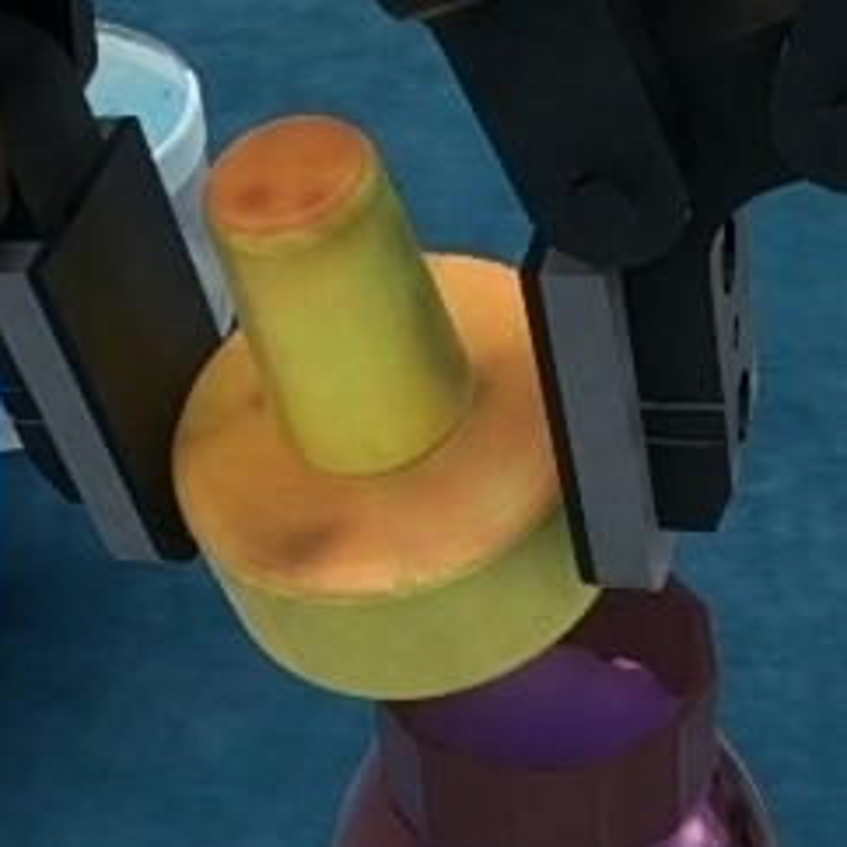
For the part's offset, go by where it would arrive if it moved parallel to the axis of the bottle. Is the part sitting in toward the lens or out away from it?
out

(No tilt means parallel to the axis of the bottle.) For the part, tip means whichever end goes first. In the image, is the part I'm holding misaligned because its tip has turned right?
Yes

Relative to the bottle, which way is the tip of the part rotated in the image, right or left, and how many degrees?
Right, 10 degrees

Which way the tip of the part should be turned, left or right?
It should be turned to the left.

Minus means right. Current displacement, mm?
11 mm

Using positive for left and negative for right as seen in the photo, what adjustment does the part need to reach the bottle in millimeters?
-11 mm

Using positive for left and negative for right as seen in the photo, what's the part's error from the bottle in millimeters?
+11 mm

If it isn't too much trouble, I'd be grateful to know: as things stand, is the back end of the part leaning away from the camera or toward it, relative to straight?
Toward
